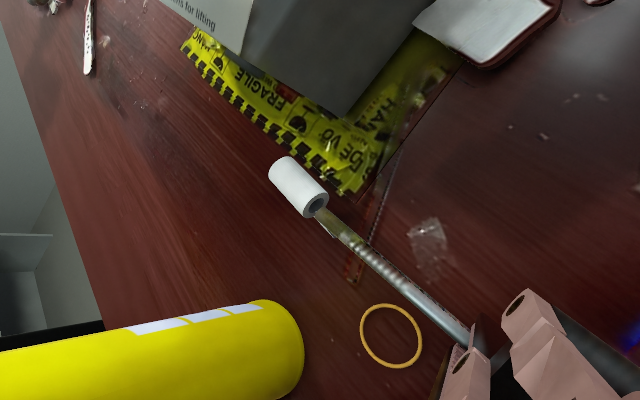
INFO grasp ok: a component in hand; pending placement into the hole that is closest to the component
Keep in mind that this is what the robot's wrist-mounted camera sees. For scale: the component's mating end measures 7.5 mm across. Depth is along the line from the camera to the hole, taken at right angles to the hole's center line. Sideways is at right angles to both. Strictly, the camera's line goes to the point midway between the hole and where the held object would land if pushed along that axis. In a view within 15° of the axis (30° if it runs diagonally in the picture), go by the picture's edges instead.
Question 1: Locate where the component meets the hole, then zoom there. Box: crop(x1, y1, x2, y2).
crop(280, 190, 380, 290)
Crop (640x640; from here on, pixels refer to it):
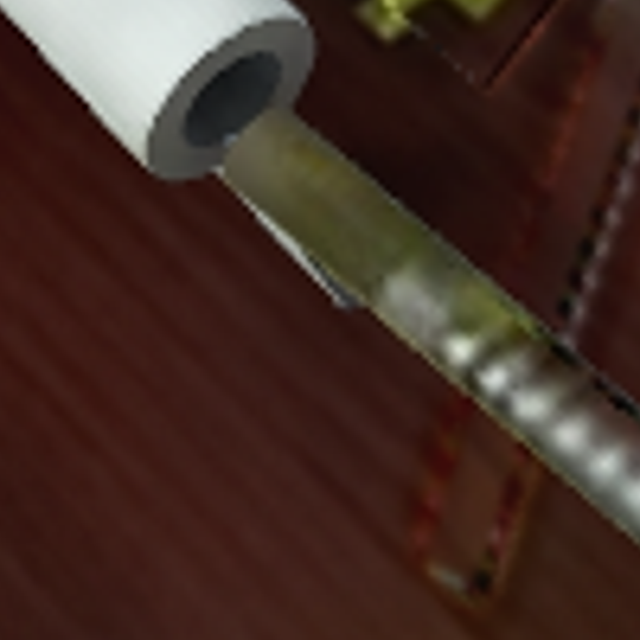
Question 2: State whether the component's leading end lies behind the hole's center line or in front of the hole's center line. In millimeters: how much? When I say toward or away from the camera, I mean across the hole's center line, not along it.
behind, 0.3 mm
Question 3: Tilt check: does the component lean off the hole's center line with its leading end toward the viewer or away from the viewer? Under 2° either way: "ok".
toward
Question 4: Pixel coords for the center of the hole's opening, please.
(232, 100)
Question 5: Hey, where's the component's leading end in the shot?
(254, 144)
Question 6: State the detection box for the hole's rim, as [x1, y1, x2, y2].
[181, 51, 281, 147]
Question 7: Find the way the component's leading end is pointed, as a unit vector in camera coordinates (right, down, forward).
[-0.71, -0.59, 0.39]
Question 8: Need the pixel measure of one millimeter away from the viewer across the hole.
6.1
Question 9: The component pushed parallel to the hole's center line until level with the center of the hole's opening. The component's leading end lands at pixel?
(223, 110)
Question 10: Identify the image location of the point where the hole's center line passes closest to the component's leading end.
(263, 133)
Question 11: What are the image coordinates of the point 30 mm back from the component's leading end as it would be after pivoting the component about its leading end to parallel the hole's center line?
(516, 421)
